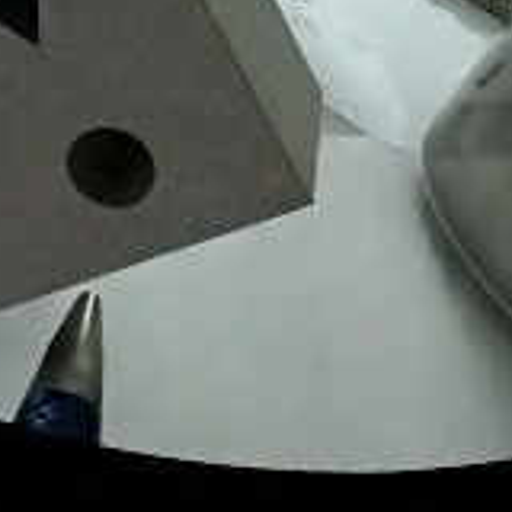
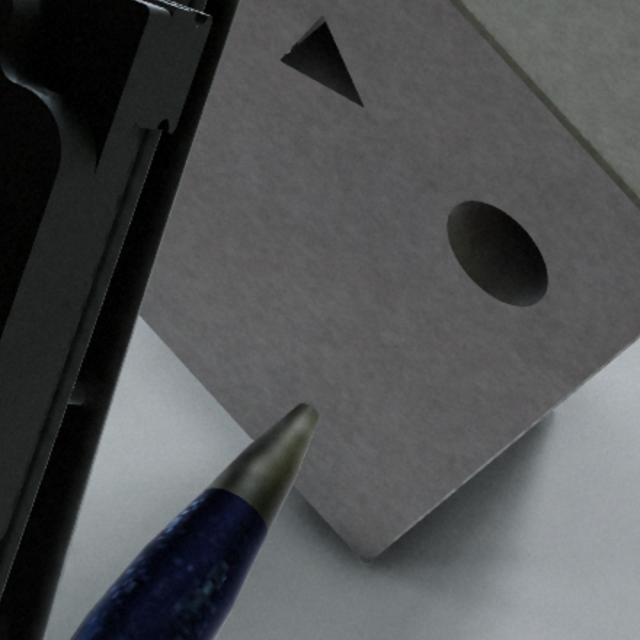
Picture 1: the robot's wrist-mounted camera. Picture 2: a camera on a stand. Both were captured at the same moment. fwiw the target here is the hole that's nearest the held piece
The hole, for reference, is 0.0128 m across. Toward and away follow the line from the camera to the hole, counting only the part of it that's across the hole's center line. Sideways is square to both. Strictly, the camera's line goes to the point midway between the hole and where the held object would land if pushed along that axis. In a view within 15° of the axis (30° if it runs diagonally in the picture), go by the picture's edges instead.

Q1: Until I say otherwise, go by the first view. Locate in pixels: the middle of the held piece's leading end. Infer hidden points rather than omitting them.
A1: (89, 299)
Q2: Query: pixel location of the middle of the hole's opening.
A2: (110, 168)
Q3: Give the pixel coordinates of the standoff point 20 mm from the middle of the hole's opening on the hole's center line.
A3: (71, 250)
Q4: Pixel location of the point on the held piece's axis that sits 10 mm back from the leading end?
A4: (70, 378)
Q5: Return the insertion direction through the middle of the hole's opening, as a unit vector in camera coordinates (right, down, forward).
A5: [0.22, -0.39, 0.89]
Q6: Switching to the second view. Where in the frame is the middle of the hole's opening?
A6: (497, 254)
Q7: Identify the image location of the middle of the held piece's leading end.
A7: (308, 412)
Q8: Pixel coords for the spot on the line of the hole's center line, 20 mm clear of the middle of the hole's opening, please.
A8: (375, 365)
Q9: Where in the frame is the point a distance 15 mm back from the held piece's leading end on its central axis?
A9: (228, 522)
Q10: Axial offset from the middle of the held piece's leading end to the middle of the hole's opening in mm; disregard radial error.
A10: 34.3 mm
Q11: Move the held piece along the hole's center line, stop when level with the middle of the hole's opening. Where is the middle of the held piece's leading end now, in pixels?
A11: (523, 217)
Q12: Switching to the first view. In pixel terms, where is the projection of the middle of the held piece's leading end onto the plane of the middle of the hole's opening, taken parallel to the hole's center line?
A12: (154, 144)
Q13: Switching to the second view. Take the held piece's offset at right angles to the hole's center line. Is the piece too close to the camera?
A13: Yes.
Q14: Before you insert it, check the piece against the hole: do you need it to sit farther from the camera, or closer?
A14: Farther
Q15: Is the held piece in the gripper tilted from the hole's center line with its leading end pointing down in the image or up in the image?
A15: Up
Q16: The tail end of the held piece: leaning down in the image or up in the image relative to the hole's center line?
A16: Down
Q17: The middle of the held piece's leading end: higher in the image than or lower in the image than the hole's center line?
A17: Higher
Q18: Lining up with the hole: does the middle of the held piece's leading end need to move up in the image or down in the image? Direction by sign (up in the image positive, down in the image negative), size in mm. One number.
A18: -1.0
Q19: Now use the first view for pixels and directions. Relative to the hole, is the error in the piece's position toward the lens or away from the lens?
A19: Toward the lens
